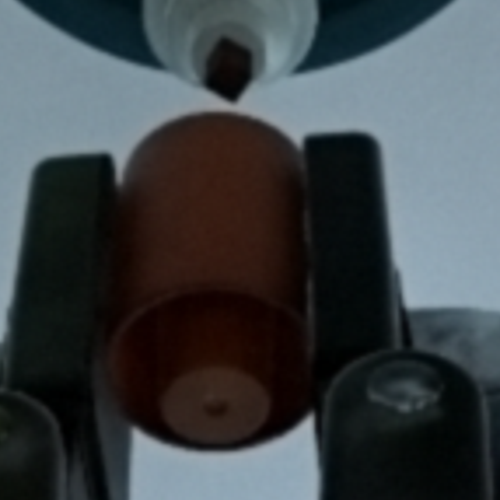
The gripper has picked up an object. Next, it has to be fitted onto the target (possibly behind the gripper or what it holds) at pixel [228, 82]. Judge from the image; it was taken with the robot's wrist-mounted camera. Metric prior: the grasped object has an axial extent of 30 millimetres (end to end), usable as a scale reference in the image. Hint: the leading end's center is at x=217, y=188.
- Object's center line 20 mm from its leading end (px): x=216, y=326
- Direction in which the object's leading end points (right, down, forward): [-0.07, -0.64, 0.77]
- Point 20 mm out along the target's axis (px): x=226, y=174

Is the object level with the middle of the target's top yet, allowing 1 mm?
No
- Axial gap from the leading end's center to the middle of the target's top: 7.1 mm
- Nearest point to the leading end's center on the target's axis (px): x=227, y=113
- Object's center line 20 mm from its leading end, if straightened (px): x=214, y=291
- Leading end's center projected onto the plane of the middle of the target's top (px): x=218, y=156

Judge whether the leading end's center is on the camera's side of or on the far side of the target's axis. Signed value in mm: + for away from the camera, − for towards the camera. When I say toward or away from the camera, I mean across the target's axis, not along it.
7.8

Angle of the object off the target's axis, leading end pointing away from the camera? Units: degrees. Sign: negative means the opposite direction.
-11

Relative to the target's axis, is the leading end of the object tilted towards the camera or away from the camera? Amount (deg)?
11° towards
